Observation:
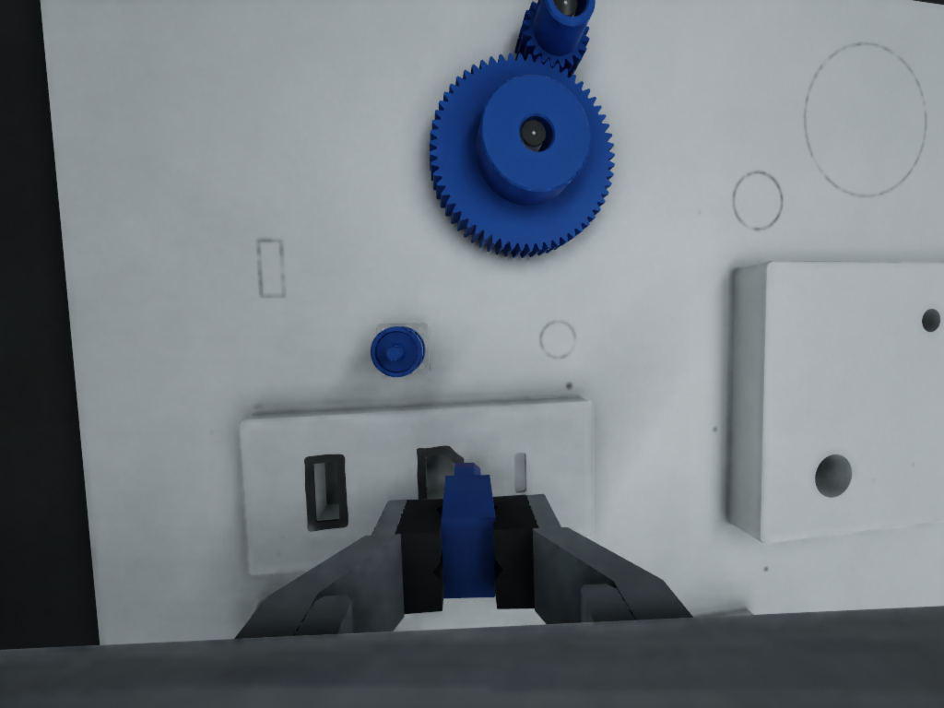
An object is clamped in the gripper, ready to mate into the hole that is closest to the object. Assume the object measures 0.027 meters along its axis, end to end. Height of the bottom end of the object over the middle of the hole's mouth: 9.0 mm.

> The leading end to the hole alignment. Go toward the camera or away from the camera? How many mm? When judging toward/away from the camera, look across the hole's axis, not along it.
0.7 mm away
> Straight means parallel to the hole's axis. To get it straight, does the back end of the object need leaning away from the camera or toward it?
Toward the camera
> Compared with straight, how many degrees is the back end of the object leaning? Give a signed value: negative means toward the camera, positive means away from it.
+7°
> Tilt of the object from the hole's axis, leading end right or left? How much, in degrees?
7° right
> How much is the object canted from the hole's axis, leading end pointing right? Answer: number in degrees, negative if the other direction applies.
7
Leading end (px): [467, 487]
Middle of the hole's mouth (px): [441, 481]
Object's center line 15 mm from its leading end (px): [468, 521]
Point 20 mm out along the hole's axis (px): [443, 514]
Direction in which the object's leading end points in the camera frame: [-0.02, -0.19, 0.98]
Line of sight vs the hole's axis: 25°
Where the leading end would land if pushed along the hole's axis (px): [464, 474]
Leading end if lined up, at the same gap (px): [442, 494]
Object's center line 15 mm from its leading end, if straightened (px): [474, 514]
